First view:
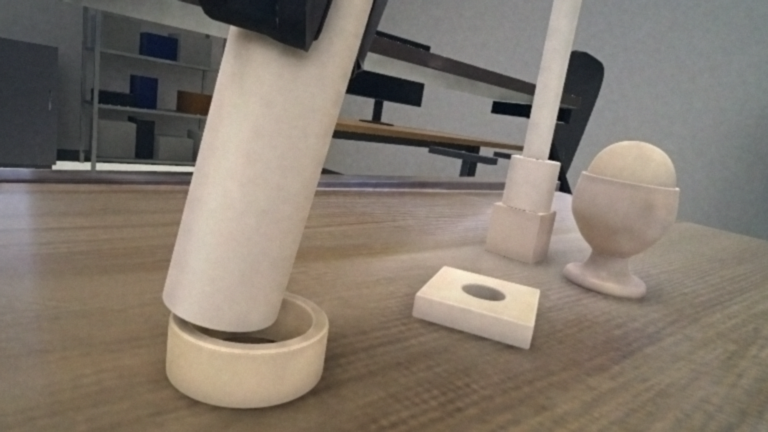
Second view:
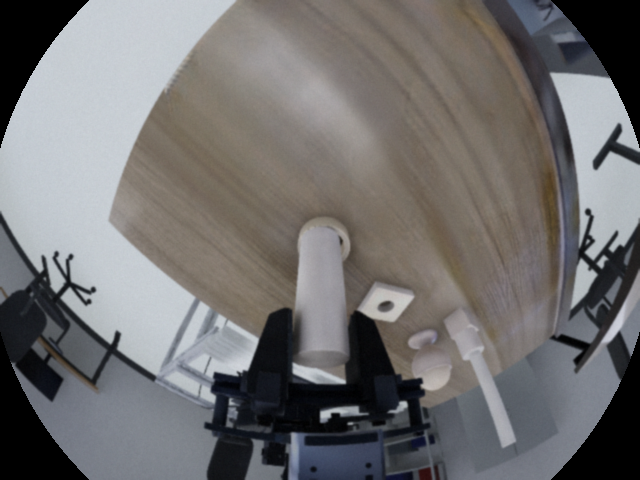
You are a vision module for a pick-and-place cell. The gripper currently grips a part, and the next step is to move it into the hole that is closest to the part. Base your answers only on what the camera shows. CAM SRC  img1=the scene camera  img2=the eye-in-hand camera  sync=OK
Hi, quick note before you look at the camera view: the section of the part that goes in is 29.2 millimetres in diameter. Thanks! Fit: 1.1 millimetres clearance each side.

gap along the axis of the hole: 2 mm
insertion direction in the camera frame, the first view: [-0.15, 0.97, 0.20]
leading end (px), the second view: (320, 242)
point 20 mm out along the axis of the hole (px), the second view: (323, 264)
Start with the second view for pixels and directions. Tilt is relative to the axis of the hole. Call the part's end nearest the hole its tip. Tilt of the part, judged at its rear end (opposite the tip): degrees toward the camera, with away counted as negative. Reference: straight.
-9°
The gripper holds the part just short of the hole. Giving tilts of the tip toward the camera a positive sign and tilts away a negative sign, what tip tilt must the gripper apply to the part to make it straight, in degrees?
-9°
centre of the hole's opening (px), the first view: (252, 313)
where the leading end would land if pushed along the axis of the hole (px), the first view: (221, 312)
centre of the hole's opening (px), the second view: (323, 248)
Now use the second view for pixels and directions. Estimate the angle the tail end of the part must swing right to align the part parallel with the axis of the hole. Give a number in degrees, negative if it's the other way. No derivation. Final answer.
-1
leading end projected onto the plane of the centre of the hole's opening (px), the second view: (320, 240)
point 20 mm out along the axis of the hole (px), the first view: (260, 241)
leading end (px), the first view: (221, 304)
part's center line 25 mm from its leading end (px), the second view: (320, 266)
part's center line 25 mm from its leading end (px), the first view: (246, 214)
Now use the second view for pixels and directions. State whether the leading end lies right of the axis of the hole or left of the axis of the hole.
left
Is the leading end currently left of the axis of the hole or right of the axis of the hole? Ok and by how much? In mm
3 mm left
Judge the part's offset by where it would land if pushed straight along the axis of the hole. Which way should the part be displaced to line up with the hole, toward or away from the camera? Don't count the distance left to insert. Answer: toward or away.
away
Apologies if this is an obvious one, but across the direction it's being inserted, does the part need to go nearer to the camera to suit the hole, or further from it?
further
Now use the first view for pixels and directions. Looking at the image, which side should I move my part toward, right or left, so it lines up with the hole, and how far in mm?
Right, 8 mm
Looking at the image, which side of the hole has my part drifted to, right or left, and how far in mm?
Left, 8 mm
